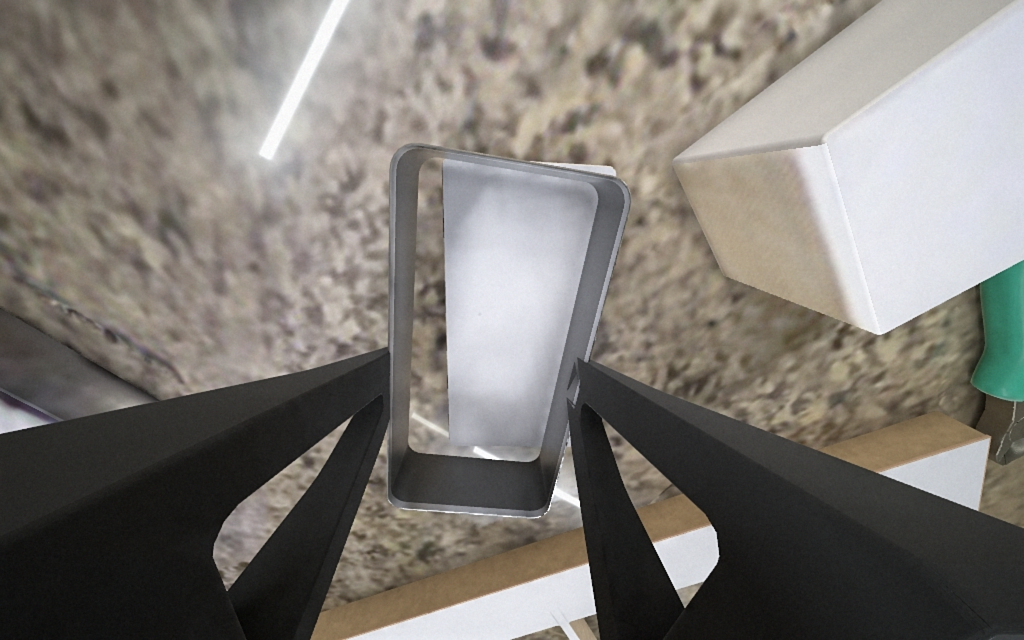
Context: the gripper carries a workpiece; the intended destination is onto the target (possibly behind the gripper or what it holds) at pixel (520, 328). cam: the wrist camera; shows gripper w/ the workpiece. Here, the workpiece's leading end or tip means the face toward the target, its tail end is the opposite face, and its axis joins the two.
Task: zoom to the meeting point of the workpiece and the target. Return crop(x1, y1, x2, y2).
crop(290, 40, 770, 520)
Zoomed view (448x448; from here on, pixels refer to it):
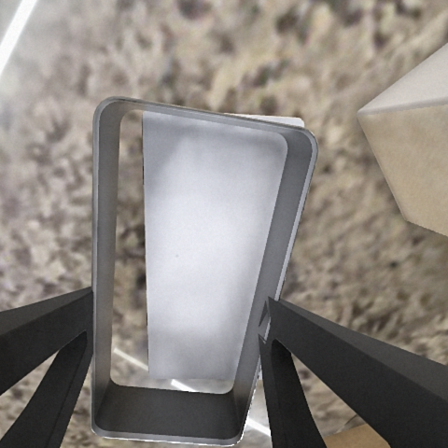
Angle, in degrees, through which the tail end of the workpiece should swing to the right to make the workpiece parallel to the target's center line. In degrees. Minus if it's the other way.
0
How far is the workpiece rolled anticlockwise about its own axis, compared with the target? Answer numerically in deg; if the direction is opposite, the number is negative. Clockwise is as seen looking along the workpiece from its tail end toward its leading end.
-5
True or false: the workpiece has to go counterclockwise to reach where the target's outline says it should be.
True.
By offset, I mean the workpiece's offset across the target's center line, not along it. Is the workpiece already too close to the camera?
No
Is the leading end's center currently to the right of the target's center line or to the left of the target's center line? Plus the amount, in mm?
left, 10 mm
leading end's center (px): (186, 278)
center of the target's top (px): (214, 269)
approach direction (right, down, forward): [-0.04, -0.37, 0.93]
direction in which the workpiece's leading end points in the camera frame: [-0.04, -0.37, 0.93]
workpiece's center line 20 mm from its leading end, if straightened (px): (185, 307)
